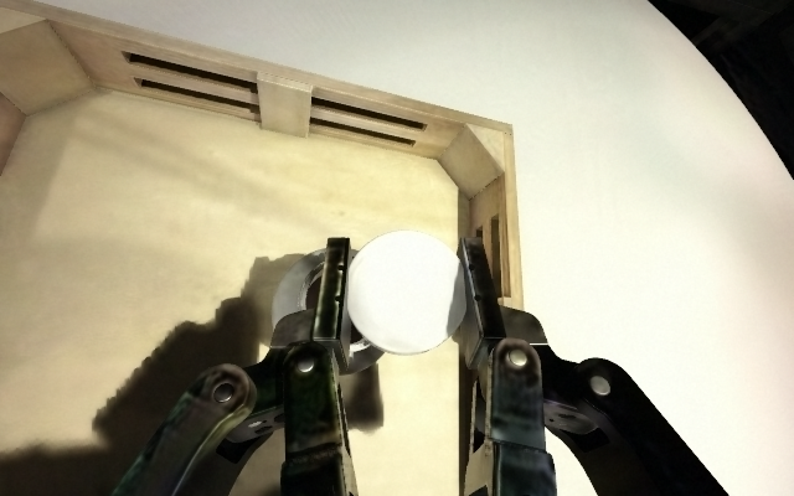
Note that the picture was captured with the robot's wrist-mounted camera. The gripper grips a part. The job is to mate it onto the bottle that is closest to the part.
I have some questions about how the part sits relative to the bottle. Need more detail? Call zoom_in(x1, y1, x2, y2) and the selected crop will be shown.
zoom_in(290, 170, 550, 430)
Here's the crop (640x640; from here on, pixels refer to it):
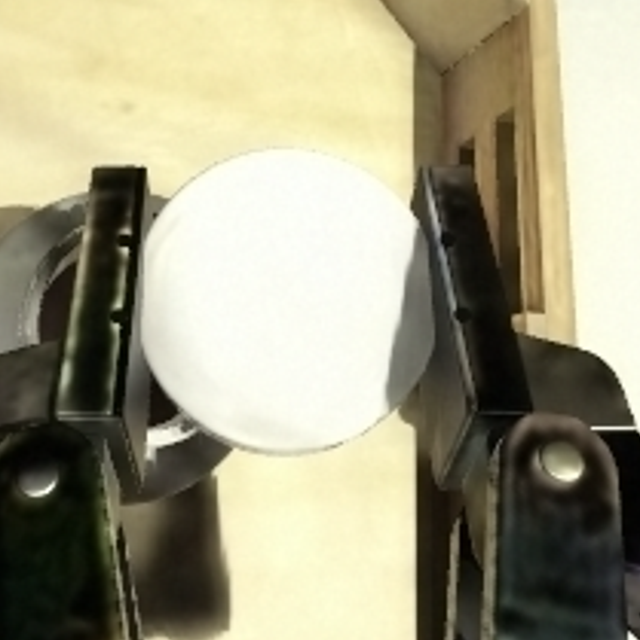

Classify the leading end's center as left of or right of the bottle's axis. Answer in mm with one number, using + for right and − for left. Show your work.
Leading end at (283, 307), bottle at (147, 322)
Gap along the axis ≈ 14.2 mm
Pushed straight on, it lands at (254, 320)
Its miss has a component of 107.5 px right
Scale that way ≈ 6.43 px/mm
Offset = 107.5 / 6.43 = 16.7 mm
Answer: 16.7

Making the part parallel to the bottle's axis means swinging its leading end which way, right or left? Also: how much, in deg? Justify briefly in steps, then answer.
Leading end at (283, 307)
10 mm back along its center line: (286, 292)
If it were straight, that would be at (307, 296)
The difference has a component of 20.0 px left
At about 7.36 px/mm, that's 20.0 / 7.36 = 2.7 mm
Its back end leans asin(2.7 / 10) = 16° that way, so its leading end points right
Answer: Left, 16 degrees

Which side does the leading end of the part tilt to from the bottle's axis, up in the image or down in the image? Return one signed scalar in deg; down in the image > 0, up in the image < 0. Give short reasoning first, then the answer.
Leading end at (283, 307)
10 mm back along its center line: (286, 292)
If it were straight, that would be at (307, 296)
The difference has a component of 3.2 px up in the image
At about 7.69 px/mm, that's 3.2 / 7.69 = 0.4 mm
Its back end leans asin(0.4 / 10) = 2° that way, so its leading end points down in the image
Answer: 2

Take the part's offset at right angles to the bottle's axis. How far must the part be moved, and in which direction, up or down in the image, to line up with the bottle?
1.0 mm down

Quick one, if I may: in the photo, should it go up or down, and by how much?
Down, 1.0 mm
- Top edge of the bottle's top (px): (151, 209)
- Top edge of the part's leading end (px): (282, 172)
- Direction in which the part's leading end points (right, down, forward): [-0.02, 0.32, 0.95]
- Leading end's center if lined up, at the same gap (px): (164, 309)
